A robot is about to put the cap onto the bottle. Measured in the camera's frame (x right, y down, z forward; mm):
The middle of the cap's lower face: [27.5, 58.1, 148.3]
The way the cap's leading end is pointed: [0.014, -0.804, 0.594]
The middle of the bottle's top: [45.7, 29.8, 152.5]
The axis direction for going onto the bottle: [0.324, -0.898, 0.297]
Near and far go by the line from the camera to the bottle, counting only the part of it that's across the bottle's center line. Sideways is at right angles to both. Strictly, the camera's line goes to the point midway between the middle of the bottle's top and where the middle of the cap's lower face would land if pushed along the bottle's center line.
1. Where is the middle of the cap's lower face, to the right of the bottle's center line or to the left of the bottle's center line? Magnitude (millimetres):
left, 8.9 mm
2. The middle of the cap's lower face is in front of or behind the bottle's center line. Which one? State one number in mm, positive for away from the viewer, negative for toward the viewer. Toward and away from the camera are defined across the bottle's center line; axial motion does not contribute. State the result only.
3.2
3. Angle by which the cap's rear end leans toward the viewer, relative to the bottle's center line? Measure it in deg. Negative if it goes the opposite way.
15
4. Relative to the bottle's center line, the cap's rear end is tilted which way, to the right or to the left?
right
